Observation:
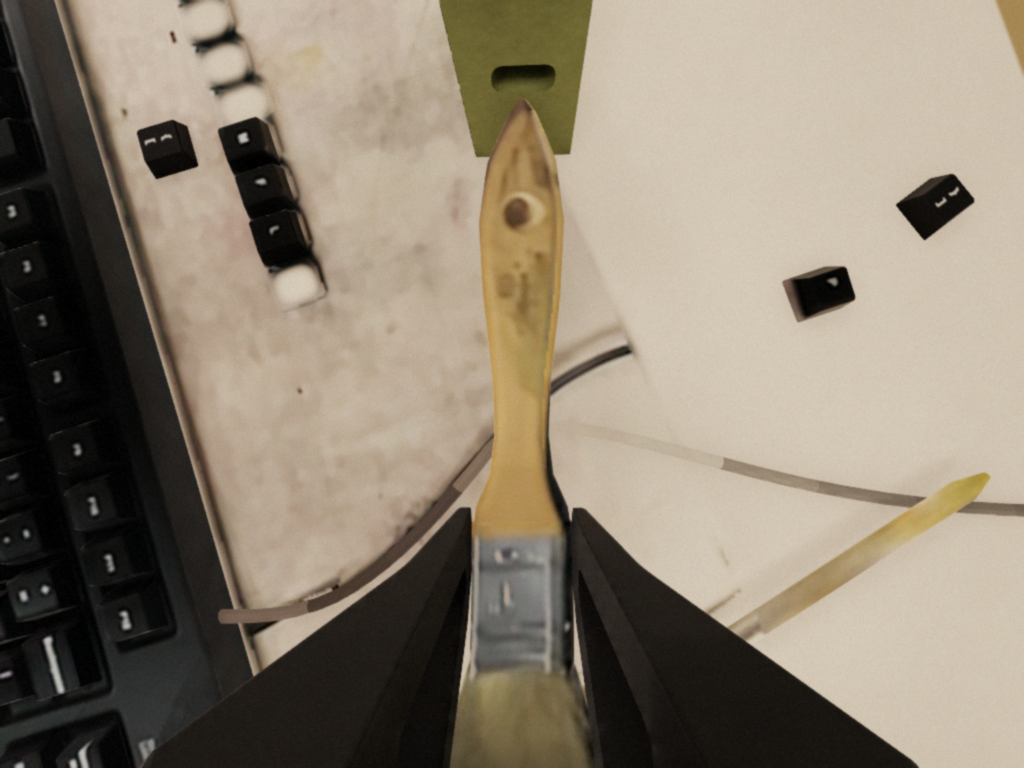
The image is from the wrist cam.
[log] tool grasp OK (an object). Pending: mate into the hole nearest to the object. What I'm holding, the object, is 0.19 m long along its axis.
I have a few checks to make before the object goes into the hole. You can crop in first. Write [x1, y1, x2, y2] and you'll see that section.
[390, 0, 690, 300]
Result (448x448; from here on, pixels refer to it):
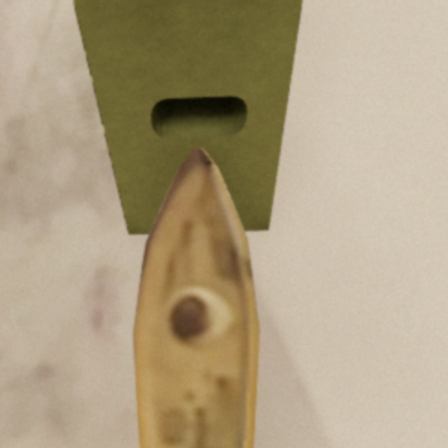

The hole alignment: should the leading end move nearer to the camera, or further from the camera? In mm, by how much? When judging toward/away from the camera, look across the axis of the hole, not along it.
Further, 5.6 mm

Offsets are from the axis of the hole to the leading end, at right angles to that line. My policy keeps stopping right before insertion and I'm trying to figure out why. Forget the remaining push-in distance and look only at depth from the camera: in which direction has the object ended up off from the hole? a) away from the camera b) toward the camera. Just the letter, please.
b

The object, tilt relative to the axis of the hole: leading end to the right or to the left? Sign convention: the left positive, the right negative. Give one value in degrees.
0

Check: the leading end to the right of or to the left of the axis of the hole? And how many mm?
Left, 0.3 mm

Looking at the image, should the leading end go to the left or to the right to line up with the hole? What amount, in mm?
Right, 0.3 mm

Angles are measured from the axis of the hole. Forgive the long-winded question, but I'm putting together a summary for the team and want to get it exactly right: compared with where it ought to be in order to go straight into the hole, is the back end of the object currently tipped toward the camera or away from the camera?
Toward

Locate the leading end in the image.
(197, 154)

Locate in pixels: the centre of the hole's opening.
(198, 118)

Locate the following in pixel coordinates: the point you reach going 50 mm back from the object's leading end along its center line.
(197, 418)

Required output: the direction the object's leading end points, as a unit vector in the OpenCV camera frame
[0.00, -1.00, 0.09]

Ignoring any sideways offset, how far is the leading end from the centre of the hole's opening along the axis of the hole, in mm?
11.0 mm

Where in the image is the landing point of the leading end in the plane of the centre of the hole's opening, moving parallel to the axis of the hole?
(197, 97)

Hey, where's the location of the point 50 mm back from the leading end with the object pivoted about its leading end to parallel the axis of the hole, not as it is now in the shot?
(198, 423)
